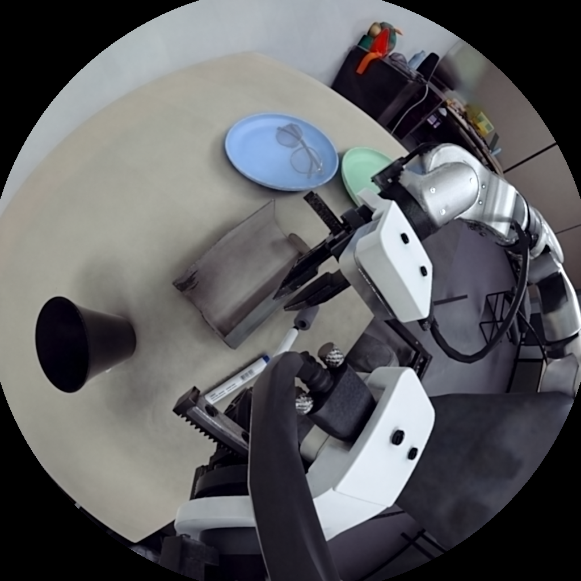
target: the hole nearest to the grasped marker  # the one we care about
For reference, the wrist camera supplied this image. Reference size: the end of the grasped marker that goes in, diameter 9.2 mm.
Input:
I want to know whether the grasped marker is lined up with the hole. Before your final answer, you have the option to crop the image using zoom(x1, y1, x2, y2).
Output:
zoom(260, 300, 360, 400)
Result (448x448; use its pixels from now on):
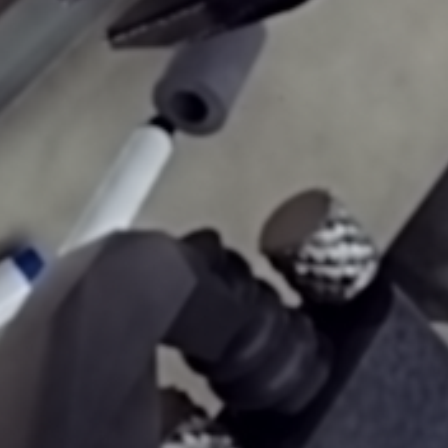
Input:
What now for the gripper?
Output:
Shift the grasped marker 3.2 mm to the right and 3.9 mm toward the viewer. Then guide it straight in.
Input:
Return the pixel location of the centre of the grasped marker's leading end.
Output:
(161, 125)
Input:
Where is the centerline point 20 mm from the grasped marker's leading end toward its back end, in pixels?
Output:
(127, 184)
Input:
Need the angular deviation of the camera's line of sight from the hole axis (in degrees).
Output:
47 degrees
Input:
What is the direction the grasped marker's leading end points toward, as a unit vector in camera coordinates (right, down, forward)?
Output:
[0.40, -0.52, 0.76]
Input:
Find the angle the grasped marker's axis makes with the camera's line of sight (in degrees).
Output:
48 degrees
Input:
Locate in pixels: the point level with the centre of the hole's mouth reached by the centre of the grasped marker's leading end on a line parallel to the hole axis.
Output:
(171, 110)
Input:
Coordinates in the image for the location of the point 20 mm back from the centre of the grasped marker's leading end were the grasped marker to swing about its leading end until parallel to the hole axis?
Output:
(127, 184)
